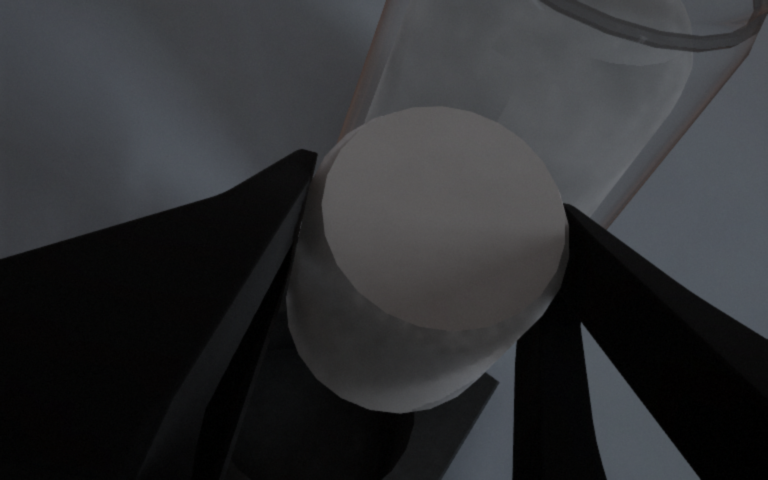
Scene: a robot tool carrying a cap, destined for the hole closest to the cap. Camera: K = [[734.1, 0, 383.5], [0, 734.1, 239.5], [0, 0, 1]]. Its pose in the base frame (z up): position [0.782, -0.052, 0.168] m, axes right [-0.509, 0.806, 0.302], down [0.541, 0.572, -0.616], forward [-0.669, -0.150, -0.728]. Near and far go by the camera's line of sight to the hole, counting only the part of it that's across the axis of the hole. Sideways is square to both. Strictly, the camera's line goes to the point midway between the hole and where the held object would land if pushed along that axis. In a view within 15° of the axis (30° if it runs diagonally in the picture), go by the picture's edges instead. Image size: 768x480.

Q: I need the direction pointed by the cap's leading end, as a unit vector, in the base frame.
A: [-0.23, -0.02, -0.97]

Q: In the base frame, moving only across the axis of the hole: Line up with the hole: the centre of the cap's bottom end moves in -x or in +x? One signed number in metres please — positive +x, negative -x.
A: 0.0011

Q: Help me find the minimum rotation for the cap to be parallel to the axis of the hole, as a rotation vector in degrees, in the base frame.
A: [1, -14, 0]

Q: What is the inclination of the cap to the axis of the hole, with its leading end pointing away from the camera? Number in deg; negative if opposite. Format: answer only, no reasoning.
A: 14

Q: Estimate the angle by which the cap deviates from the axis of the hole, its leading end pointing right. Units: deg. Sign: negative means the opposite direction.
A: 1
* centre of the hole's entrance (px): (317, 396)
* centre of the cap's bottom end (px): (398, 299)
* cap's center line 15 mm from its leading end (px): (420, 259)
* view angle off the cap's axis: 26°
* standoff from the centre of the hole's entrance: 0.0385 m
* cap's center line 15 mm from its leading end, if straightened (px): (430, 243)
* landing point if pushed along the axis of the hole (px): (338, 406)
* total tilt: 14°
